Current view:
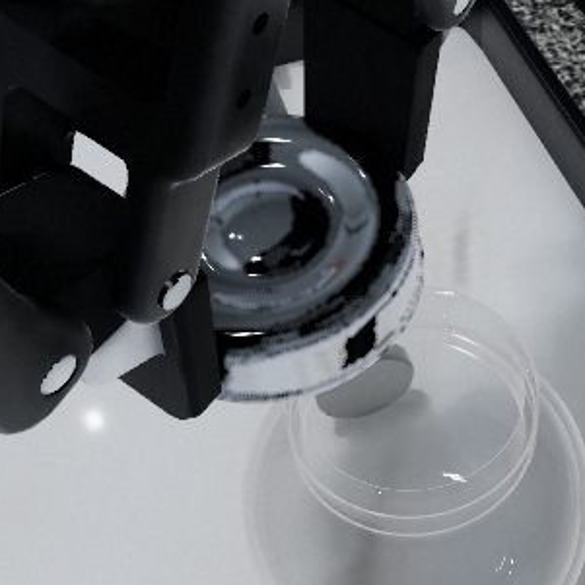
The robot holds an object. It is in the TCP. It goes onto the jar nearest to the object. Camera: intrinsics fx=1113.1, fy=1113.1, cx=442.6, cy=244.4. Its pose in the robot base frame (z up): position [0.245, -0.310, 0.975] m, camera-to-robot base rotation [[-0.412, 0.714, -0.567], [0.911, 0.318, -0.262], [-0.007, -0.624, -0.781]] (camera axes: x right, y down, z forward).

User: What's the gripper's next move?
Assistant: Move the object 22 mm right and 10 mm toward the camera. Then slide it straight on.
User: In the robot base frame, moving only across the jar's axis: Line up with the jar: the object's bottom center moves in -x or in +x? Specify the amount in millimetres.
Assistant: 4 mm -x
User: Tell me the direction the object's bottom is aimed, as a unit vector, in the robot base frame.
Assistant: [-0.02, 0.01, -1.00]
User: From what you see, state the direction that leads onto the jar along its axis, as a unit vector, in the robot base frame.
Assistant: [0.00, 0.00, -1.00]
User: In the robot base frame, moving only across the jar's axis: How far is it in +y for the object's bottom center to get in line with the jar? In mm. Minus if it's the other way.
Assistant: 24
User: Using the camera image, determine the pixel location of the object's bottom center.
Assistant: (272, 272)
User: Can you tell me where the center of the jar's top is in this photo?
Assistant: (410, 383)
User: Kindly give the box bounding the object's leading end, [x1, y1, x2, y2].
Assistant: [119, 160, 424, 404]
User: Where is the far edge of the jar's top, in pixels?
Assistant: (393, 283)
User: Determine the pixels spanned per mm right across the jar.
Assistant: 5.3
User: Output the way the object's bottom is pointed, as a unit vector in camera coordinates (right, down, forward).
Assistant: [0.02, 0.62, 0.79]
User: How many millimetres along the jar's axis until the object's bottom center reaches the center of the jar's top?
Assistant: 26 mm
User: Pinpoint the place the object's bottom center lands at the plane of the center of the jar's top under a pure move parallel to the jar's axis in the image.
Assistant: (289, 354)
